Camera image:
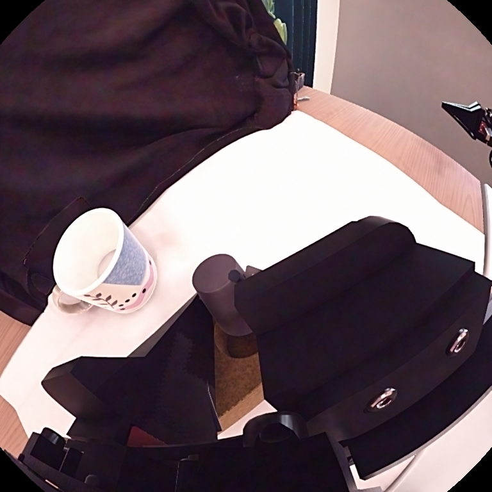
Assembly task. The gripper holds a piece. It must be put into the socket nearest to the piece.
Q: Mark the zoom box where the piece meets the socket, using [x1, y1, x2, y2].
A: [150, 250, 290, 390]
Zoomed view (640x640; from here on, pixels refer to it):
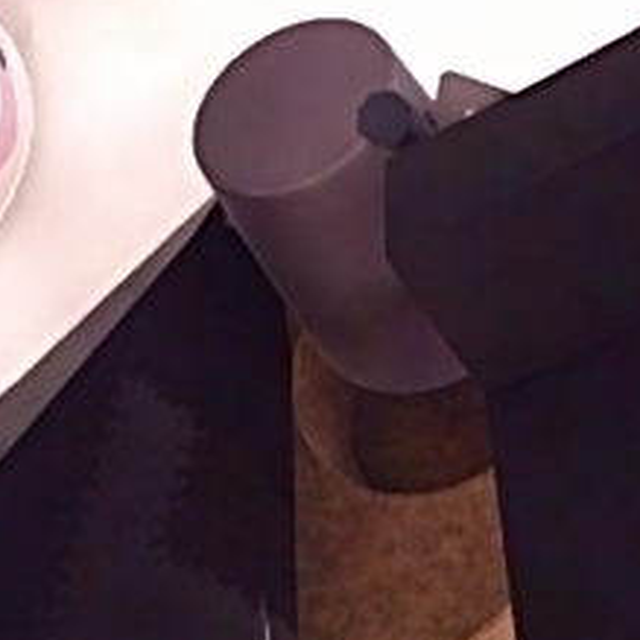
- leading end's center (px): (419, 279)
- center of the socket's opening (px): (416, 363)
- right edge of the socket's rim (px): (551, 346)
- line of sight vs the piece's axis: 36.1 degrees
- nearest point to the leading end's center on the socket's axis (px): (394, 340)
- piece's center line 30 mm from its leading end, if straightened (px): (319, 144)

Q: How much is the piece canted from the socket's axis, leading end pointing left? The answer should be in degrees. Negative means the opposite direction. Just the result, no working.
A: -2.3

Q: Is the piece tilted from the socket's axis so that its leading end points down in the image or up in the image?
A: down

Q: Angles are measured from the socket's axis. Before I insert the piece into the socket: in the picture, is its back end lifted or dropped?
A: Lifted

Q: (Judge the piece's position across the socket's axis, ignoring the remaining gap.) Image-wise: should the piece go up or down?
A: Down
